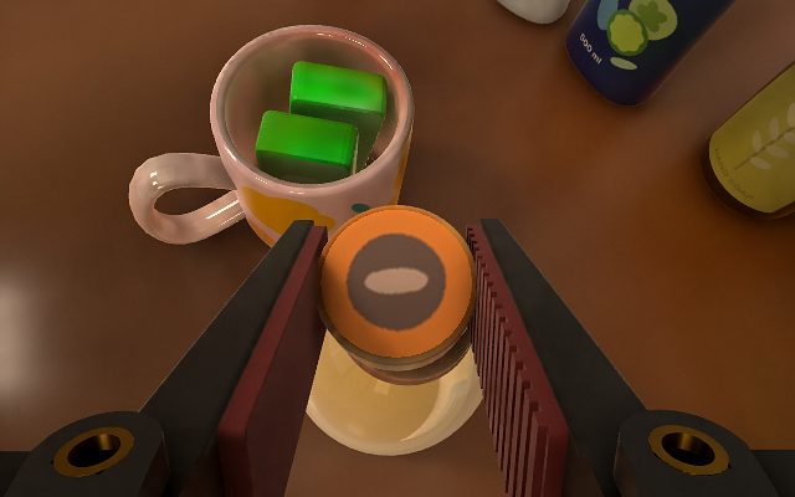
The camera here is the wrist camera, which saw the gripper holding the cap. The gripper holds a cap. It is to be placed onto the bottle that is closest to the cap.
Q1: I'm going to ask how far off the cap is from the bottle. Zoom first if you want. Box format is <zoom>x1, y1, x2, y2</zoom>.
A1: <zoom>200, 150, 530, 480</zoom>
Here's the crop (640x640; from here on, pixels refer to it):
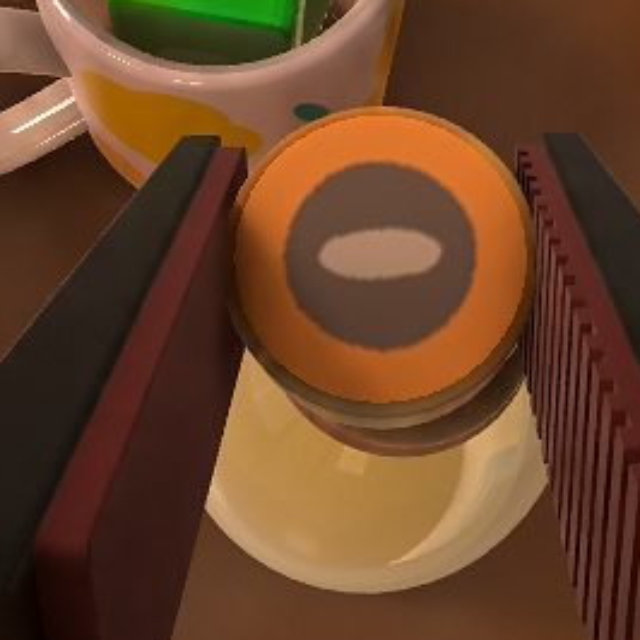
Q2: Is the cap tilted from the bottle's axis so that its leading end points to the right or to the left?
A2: Right
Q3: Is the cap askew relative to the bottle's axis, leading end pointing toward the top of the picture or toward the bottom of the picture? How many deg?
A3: 3.7 degrees up
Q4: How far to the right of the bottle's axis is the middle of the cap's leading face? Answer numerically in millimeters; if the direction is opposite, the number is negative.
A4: -4.2
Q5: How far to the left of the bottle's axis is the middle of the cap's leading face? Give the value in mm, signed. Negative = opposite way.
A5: 4.2
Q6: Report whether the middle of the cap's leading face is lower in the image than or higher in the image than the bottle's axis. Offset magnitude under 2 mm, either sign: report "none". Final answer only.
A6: none
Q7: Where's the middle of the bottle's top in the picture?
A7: [405, 307]
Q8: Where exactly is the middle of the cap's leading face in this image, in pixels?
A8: [381, 279]
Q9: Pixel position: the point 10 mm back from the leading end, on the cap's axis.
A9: [380, 261]
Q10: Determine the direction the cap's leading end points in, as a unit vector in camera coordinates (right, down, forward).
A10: [0.01, 0.27, 0.96]
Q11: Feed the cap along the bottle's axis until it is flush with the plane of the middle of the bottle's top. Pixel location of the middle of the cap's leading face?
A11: [372, 305]
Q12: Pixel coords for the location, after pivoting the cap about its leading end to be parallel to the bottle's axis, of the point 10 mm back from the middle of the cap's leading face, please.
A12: [390, 255]
